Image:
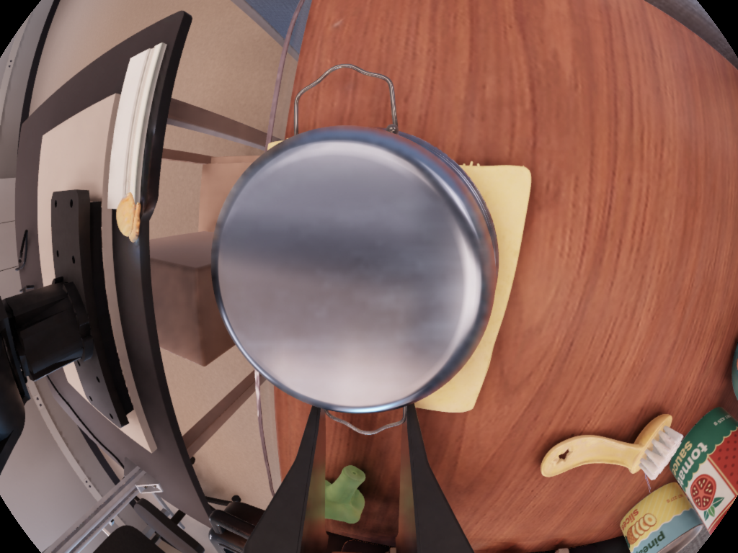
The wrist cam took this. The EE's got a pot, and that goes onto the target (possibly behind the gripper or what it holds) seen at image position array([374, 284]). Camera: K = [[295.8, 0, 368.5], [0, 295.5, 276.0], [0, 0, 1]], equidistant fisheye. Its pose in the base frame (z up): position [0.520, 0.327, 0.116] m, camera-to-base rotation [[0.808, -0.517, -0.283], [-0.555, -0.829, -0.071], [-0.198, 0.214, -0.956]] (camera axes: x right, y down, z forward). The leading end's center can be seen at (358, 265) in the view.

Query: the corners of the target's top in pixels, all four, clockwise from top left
(267, 141), (532, 171), (472, 415), (256, 366)
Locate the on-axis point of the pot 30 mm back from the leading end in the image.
(329, 288)
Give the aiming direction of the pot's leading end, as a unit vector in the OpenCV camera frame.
[0.21, -0.23, 0.95]
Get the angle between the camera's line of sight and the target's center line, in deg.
18 degrees
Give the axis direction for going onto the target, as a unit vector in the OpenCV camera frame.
[0.20, -0.21, 0.96]
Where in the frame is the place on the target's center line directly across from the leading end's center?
(372, 287)
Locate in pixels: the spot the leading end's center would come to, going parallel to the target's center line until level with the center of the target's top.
(360, 264)
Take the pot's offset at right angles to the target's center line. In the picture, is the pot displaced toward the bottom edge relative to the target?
No
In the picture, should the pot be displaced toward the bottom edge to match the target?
Yes
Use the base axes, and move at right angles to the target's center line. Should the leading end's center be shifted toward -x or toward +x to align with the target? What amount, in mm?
0.0 mm
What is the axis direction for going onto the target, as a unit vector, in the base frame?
[0.00, 0.00, -1.00]
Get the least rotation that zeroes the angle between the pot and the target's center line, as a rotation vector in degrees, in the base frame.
[0, 1, 0]
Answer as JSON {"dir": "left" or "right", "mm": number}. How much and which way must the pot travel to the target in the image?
{"dir": "right", "mm": 5.3}
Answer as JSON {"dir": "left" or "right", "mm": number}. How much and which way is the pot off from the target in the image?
{"dir": "left", "mm": 5.3}
